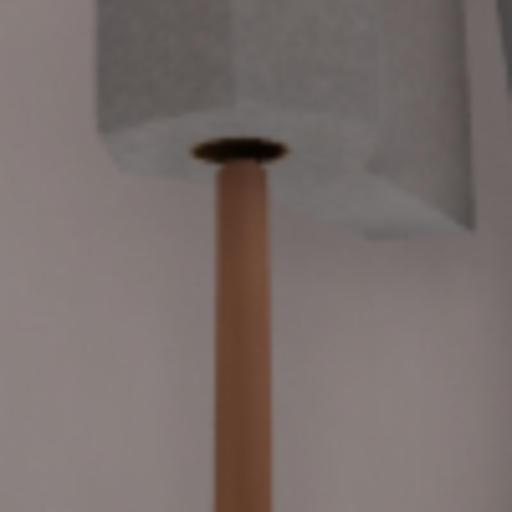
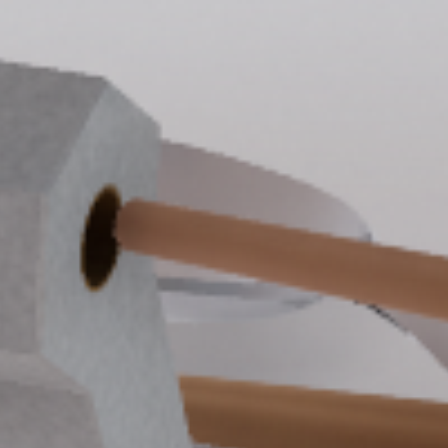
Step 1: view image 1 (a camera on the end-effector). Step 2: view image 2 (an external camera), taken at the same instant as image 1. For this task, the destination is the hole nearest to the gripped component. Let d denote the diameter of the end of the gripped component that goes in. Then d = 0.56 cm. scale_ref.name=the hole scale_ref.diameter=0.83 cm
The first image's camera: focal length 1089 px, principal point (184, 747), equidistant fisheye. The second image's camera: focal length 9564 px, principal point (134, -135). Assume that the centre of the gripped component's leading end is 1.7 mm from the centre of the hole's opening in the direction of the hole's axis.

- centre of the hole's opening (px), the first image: (239, 151)
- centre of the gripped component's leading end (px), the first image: (242, 164)
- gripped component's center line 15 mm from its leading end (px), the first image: (243, 322)
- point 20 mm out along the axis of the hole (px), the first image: (243, 359)
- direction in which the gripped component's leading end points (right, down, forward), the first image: [0.00, -0.96, -0.29]
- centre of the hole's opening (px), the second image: (101, 238)
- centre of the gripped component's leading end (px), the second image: (122, 222)
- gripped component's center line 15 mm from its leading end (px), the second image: (285, 256)
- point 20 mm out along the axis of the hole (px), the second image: (321, 275)
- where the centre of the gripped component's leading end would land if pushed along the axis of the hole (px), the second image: (103, 219)
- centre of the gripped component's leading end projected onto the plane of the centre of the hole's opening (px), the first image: (242, 147)

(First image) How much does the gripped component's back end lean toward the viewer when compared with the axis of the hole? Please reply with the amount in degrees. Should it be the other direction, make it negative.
-2

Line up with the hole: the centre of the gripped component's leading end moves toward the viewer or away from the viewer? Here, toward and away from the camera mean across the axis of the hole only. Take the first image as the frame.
away

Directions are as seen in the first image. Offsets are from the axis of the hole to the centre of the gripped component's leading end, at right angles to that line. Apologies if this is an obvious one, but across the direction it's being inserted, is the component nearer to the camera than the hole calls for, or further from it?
nearer

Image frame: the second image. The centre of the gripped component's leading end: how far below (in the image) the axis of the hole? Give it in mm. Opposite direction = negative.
-1.6

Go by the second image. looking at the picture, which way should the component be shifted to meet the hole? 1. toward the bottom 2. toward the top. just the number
1
